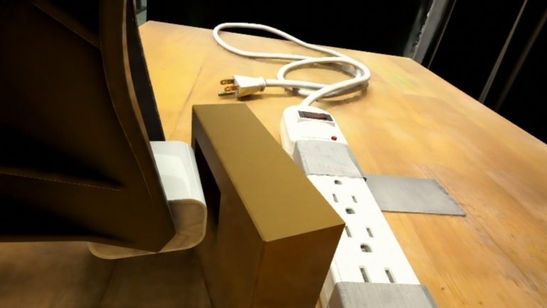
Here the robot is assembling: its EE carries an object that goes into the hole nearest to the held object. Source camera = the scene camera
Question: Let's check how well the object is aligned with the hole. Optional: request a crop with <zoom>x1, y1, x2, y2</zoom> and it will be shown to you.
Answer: <zoom>100, 90, 290, 280</zoom>
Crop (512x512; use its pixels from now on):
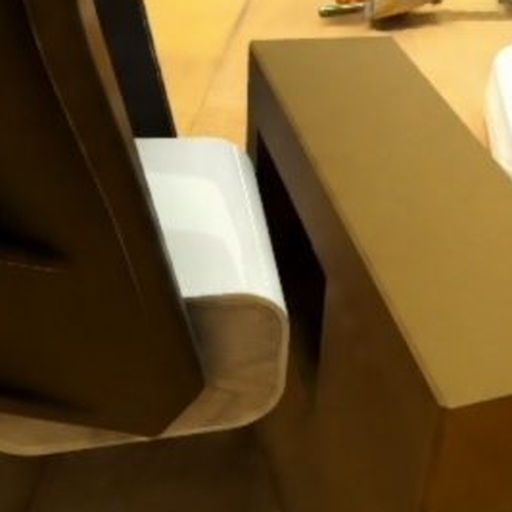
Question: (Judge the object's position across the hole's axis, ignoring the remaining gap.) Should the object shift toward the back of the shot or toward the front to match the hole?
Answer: Toward the front
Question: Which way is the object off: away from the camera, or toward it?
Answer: away
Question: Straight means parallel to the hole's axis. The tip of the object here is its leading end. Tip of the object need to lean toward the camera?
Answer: No
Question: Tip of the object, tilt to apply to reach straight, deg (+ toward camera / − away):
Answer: -4°
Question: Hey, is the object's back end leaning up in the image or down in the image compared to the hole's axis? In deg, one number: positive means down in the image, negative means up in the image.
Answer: -4
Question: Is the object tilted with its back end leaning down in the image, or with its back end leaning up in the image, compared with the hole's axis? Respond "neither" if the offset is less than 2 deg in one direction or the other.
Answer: up
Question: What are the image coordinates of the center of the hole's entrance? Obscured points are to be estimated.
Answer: (284, 262)
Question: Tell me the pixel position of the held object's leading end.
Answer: (268, 269)
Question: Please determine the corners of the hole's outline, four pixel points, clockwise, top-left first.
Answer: (257, 126), (326, 275), (314, 416), (253, 253)
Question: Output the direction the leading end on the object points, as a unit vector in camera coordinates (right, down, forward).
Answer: [0.93, -0.03, 0.36]
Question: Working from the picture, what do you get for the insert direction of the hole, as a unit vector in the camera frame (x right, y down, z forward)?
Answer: [0.90, -0.10, 0.43]
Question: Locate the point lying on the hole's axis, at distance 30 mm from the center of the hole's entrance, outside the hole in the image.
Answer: (85, 290)
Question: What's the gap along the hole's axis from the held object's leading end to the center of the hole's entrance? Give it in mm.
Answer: 2.1 mm
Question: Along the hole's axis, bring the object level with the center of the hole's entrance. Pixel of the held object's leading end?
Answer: (281, 267)
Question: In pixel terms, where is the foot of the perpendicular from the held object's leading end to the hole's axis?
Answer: (271, 264)
